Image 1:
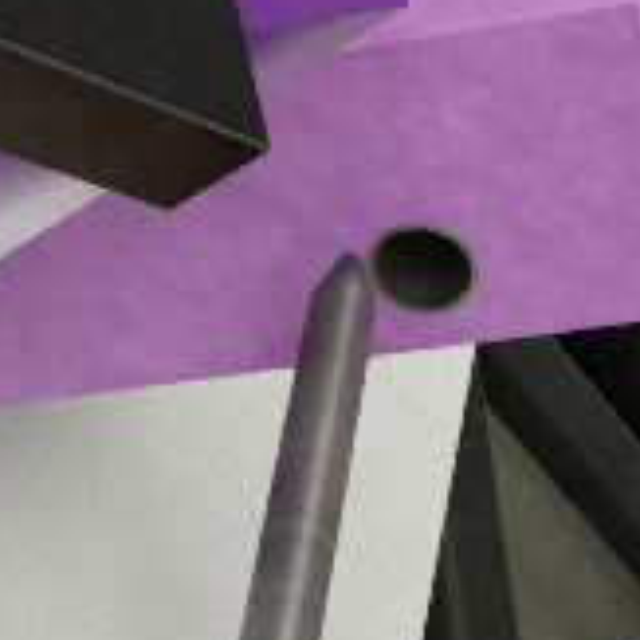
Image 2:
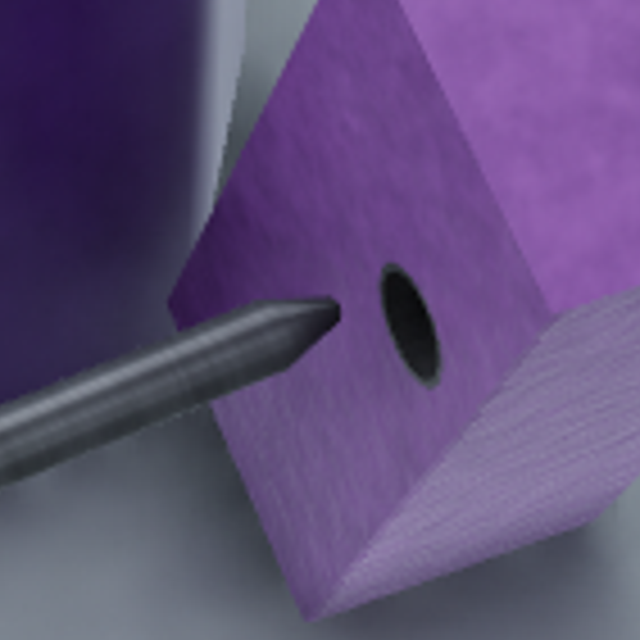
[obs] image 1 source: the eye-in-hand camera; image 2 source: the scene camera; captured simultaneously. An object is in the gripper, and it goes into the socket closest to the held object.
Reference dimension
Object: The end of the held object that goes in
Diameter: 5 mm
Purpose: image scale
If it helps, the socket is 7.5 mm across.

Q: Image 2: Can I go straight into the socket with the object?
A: No. Swing the object's tail end 3.7° toward the top of the picture, pivoting on its leading end. Move the object 2.6 mm toward the bottom of the picture and 5.0 mm nearer to the camera. Then push it straight in.
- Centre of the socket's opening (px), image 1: (422, 269)
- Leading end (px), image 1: (351, 259)
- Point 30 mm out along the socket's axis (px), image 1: (375, 585)
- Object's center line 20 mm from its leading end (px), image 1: (311, 473)
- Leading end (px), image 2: (337, 307)
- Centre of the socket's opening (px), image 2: (410, 325)
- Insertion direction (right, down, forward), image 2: [0.93, -0.27, 0.23]
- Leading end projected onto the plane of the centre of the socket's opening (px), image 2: (371, 296)
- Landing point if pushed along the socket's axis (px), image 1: (356, 236)
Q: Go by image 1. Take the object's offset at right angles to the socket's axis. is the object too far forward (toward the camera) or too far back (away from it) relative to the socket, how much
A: too far forward, 1.7 mm
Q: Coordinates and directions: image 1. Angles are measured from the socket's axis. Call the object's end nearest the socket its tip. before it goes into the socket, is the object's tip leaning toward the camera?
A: yes
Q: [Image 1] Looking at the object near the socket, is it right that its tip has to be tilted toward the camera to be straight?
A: No
